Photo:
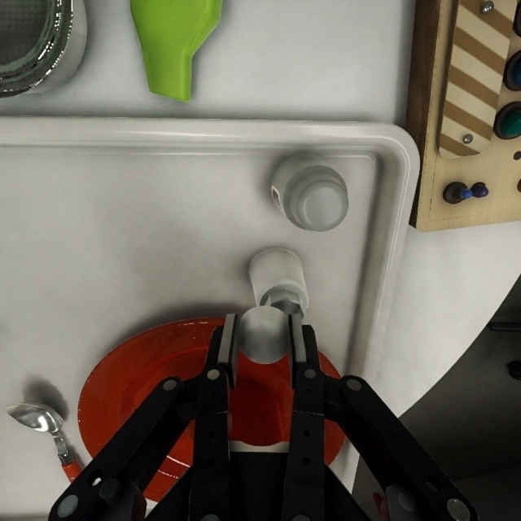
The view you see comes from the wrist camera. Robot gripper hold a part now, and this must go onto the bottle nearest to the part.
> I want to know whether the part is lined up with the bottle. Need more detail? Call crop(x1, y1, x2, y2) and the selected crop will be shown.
crop(210, 250, 340, 380)
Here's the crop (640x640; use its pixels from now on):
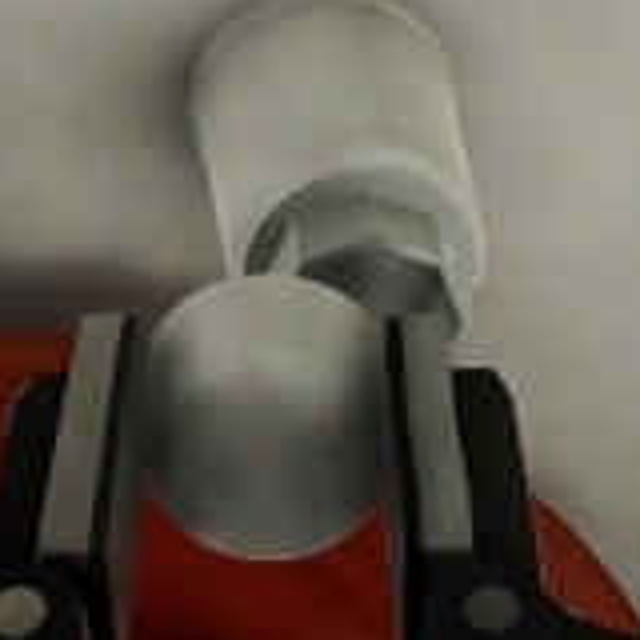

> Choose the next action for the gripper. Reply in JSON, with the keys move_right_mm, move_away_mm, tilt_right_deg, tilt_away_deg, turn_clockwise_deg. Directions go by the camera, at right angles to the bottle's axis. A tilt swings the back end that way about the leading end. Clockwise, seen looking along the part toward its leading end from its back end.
{"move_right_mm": 14.1, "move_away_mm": 0.5, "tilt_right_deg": 5, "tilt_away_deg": 4, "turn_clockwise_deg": 0}
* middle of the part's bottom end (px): (269, 390)
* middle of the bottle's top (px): (372, 324)
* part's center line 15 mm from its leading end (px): (266, 465)
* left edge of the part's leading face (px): (140, 405)
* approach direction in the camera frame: [-0.05, -0.40, 0.92]
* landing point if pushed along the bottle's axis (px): (264, 339)
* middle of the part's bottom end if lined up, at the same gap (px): (383, 375)
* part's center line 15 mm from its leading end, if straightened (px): (278, 471)
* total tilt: 6°
